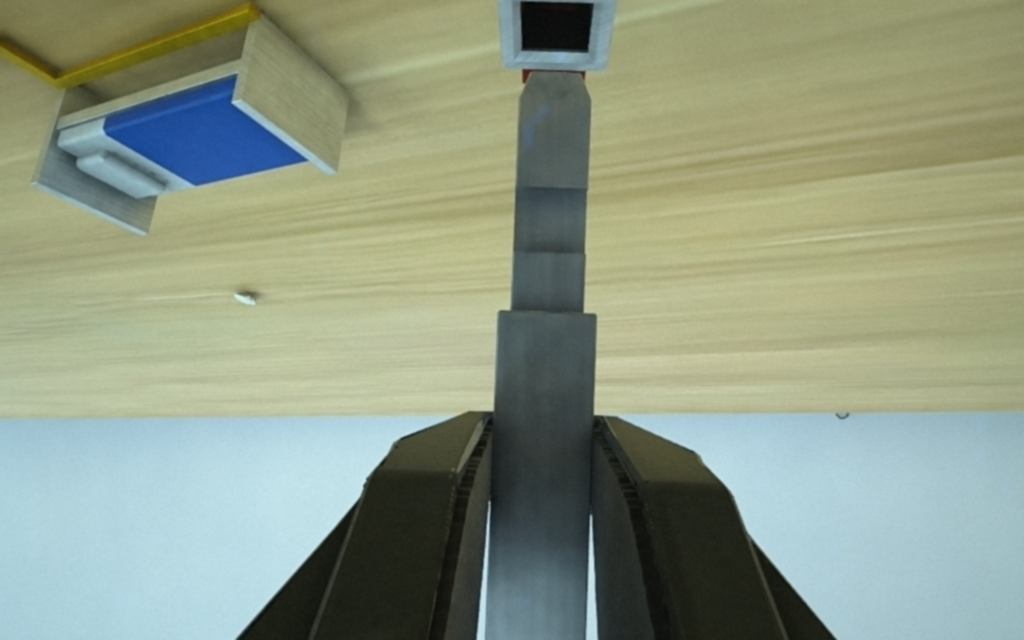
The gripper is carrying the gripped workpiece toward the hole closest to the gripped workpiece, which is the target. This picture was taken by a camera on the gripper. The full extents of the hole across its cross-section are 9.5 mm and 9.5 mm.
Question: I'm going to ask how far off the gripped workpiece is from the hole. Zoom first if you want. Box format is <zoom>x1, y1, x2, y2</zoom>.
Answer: <zoom>380, 0, 780, 400</zoom>
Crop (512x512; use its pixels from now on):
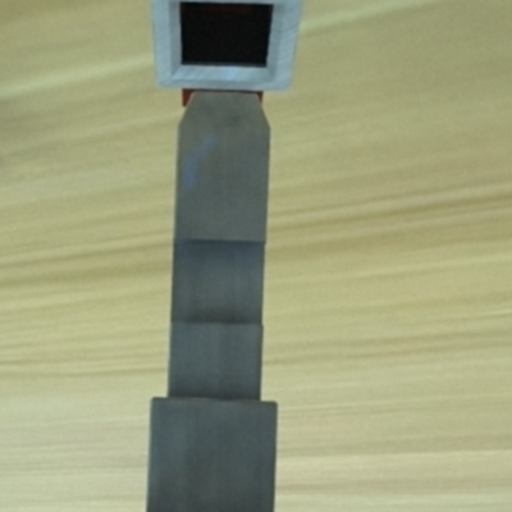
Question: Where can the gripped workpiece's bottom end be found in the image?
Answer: (223, 102)
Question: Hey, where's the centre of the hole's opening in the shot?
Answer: (224, 43)
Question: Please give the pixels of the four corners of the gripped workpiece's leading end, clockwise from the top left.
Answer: (187, 87), (262, 89), (256, 117), (188, 115)
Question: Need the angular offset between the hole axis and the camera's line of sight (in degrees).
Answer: 49°
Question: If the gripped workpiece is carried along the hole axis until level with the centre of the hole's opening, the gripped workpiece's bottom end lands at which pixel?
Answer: (226, 43)
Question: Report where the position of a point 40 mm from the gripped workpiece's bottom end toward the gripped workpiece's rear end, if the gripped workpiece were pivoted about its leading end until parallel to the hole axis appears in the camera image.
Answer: (204, 489)
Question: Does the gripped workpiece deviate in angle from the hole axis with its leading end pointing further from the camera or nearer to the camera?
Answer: nearer
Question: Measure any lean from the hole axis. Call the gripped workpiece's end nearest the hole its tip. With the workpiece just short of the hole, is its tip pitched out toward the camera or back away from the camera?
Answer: Out toward the camera
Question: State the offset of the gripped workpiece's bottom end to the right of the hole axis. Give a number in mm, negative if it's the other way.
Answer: 0.2
